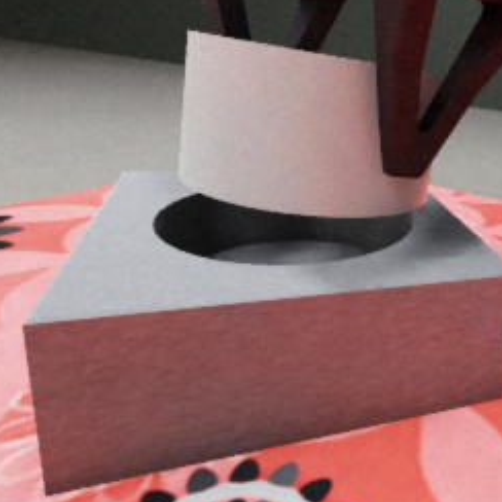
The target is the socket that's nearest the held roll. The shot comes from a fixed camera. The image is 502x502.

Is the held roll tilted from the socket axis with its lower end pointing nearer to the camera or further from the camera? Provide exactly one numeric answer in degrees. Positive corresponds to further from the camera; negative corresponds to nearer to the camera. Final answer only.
-3

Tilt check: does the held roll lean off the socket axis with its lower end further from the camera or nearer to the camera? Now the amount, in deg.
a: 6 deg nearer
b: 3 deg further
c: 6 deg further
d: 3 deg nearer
d

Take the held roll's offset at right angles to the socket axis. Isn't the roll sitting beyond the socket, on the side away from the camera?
Yes

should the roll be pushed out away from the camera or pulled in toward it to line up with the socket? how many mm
pulled in toward the camera, 3.7 mm

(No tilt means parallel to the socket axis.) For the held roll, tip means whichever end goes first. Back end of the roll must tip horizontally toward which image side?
Left

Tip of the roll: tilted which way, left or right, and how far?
5° to the left
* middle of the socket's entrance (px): (293, 214)
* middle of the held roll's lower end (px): (311, 182)
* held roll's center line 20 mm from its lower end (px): (317, 127)
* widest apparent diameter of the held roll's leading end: 248 px
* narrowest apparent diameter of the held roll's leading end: 55 px
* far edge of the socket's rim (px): (295, 181)
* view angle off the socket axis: 71 deg
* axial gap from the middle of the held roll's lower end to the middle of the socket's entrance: 10.9 mm
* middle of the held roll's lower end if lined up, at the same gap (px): (293, 185)
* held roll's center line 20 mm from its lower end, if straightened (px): (312, 127)
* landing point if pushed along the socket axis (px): (310, 211)
